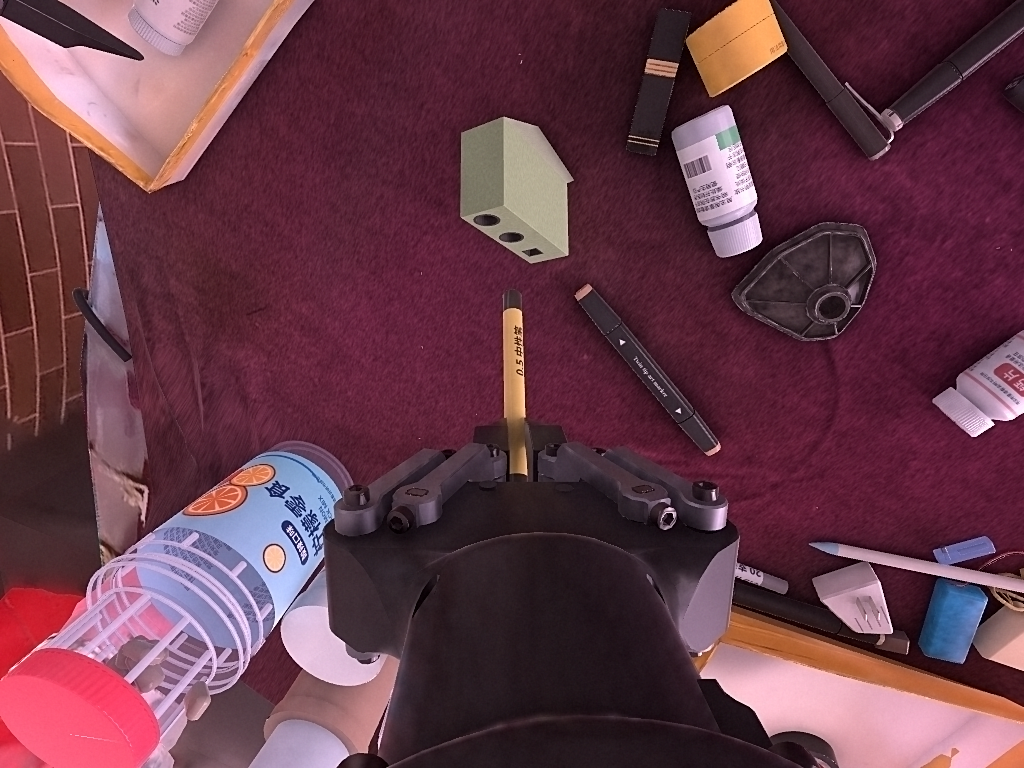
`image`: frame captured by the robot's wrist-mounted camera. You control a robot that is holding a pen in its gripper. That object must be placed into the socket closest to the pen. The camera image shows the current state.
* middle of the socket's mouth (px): [511, 237]
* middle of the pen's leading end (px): [512, 294]
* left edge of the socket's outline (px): [501, 237]
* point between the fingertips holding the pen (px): [515, 422]
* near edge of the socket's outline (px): [511, 233]
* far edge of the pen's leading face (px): [512, 299]
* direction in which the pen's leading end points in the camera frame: [-0.02, -0.88, 0.47]
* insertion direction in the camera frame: [0.00, -0.99, 0.14]
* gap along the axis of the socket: 31.9 mm
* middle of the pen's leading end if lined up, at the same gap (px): [511, 297]
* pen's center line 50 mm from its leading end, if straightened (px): [512, 394]
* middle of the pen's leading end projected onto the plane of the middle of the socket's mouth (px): [511, 232]
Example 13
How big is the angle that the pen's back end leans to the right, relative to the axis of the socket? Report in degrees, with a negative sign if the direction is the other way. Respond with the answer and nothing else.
1
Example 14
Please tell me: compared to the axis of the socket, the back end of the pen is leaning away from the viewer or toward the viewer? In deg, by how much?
toward, 20°
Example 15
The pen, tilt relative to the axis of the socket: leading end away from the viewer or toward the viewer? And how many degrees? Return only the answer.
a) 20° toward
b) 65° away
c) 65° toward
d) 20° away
d
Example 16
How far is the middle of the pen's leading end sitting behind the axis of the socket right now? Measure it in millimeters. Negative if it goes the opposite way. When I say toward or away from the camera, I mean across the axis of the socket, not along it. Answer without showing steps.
-5.6
